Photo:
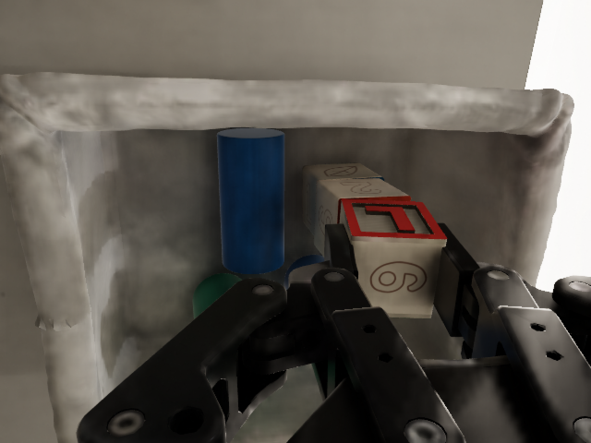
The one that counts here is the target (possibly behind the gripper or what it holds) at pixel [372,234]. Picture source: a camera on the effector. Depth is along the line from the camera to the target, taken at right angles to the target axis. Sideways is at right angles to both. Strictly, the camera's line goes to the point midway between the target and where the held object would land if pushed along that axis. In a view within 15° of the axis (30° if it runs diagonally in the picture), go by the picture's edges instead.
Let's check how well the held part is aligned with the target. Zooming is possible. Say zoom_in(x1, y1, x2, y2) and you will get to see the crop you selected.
zoom_in(280, 170, 440, 330)
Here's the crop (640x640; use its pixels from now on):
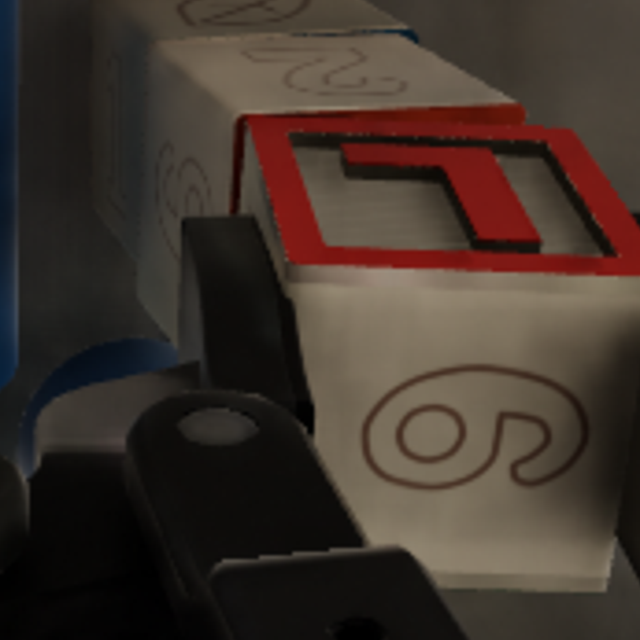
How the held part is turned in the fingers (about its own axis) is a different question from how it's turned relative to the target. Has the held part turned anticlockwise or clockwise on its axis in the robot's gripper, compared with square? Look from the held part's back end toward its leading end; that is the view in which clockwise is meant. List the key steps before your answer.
Across its leading end, its midline runs from (232, 261) to (547, 272)
Square in the fingers, that would run from (231, 268) to (548, 265)
So it's rolled about 3° clockwise
=> clockwise
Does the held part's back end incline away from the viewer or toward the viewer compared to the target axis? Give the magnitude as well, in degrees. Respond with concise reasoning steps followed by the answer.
Leading end at (390, 267)
20 mm back along its center line: (430, 375)
If it were straight, that would be at (483, 351)
The difference has a component of 18.0 px toward the viewer
At about 10.14 px/mm, that's 18.0 / 10.14 = 1.8 mm
Its back end leans asin(1.8 / 20) = 5° that way, so its leading end points away from the viewer
=> toward, 5°
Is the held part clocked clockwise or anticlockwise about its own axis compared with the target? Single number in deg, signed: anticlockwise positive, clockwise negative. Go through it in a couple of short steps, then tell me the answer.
Across its leading end, its midline runs from (232, 261) to (547, 272)
Matched to the target, that would run from (232, 262) to (547, 272)
So it's rolled about 0°
=> 0
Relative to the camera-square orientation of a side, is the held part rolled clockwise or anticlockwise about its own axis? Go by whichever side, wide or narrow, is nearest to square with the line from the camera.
clockwise
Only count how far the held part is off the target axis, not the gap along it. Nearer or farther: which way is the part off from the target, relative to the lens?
Nearer
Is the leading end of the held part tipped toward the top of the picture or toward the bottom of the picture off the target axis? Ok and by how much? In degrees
up, 13°
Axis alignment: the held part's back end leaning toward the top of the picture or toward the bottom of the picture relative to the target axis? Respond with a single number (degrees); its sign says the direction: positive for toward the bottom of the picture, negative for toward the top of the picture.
13
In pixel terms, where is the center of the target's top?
(372, 258)
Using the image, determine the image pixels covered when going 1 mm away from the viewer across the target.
9.1
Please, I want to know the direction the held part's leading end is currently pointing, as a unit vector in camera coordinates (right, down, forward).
[-0.01, -0.42, 0.91]
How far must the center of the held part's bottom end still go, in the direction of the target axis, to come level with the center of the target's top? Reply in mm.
6.6 mm
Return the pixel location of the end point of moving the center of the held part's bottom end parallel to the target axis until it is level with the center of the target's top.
(363, 243)
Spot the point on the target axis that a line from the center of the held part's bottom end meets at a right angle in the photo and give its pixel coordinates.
(399, 282)
